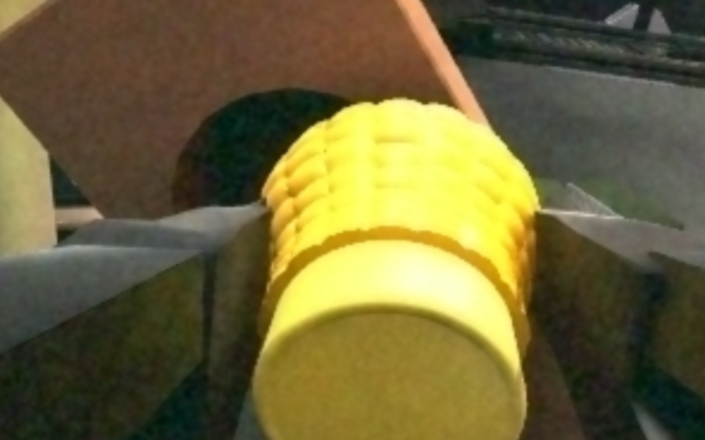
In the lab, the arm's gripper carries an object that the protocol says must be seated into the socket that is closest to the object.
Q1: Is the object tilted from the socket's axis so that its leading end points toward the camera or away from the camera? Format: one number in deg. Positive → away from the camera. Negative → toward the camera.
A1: -1.1
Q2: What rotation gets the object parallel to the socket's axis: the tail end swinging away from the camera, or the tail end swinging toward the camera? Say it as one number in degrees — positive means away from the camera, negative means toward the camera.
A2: -1.1
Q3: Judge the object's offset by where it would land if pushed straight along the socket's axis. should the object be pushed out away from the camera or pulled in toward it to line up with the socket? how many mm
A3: pushed out away from the camera, 5.2 mm
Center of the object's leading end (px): (399, 218)
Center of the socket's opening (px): (300, 213)
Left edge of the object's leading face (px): (272, 193)
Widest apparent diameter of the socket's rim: 260 px
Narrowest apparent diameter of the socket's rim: 226 px
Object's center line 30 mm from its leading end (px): (390, 364)
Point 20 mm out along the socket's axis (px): (274, 287)
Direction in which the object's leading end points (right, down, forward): [0.06, -0.40, 0.91]
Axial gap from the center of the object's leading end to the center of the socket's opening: 5.2 mm
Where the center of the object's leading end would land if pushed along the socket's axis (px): (400, 202)
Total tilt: 1.3°
